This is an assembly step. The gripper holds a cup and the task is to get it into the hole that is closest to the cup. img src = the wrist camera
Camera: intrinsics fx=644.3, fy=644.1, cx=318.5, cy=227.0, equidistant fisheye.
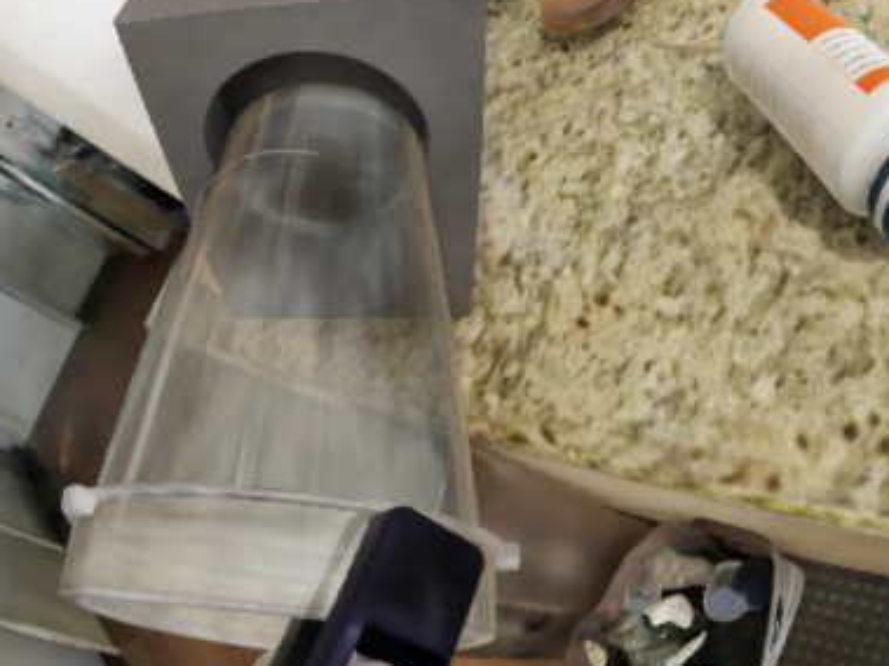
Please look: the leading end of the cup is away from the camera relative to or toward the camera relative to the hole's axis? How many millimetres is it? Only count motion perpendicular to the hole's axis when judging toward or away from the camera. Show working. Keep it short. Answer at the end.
Leading end at (323, 159), hole at (315, 146)
Gap along the axis ≈ 2.1 mm
Pushed straight in, it lands at (324, 155)
Its miss has a component of 7.4 px away from the camera
Scale that way ≈ 2.04 px/mm
Offset = 7.4 / 2.04 = 3.6 mm
Final answer: Away, 3.6 mm

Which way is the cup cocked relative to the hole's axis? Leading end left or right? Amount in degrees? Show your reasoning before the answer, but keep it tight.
Leading end at (323, 159)
50 mm back along its center line: (312, 268)
If it were straight, that would be at (310, 268)
The difference has a component of 2.0 px right
At about 3.23 px/mm, that's 2.0 / 3.23 = 0.6 mm
Its tail end leans asin(0.6 / 50) = 1° that way, so its leading end points left
Final answer: Left, 1 degree
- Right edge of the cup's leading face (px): (419, 171)
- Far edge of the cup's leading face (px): (314, 223)
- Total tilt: 1 degree
